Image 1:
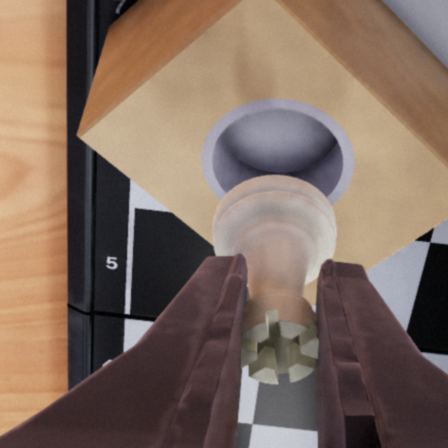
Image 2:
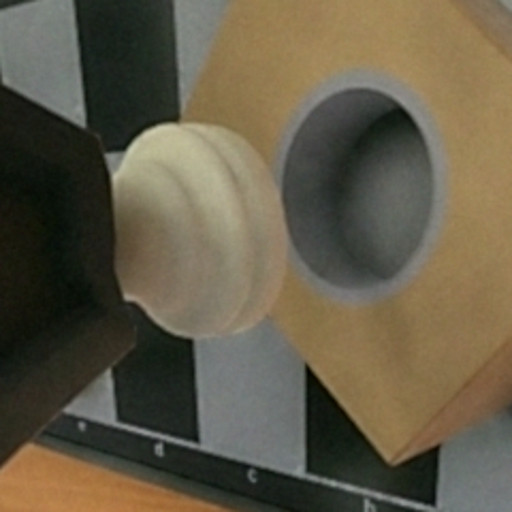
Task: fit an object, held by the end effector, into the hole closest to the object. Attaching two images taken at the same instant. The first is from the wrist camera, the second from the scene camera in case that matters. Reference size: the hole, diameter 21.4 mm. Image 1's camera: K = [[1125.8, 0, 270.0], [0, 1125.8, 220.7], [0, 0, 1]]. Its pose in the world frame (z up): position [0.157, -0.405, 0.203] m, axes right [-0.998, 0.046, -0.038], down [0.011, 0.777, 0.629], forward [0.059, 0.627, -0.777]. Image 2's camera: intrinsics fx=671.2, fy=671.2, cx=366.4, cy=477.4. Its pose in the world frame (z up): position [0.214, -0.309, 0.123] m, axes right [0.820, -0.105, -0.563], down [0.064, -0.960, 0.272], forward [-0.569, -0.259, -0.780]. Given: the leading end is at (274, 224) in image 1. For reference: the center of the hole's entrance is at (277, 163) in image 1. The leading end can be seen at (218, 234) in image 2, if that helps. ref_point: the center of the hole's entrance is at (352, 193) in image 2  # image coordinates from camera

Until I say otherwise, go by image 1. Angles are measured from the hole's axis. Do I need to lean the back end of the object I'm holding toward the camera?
No.

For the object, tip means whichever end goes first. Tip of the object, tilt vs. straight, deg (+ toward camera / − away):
-3°

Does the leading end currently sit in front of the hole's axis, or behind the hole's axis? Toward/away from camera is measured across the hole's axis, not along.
in front

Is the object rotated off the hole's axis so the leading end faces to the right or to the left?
left

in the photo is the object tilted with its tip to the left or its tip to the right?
left
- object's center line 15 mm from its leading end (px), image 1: (276, 290)
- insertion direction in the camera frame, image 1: [0.04, -0.63, 0.78]
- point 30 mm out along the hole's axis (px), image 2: (135, 171)
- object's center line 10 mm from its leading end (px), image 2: (124, 239)
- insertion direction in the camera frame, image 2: [0.56, -0.27, 0.78]
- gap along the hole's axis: 21.5 mm
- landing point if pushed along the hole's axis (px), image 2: (353, 236)
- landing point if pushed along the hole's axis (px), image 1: (279, 139)

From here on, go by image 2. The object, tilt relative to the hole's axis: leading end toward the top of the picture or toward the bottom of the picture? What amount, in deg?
3 degrees up

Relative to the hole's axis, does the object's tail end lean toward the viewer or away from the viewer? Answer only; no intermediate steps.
away

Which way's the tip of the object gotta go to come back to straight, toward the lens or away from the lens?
Away
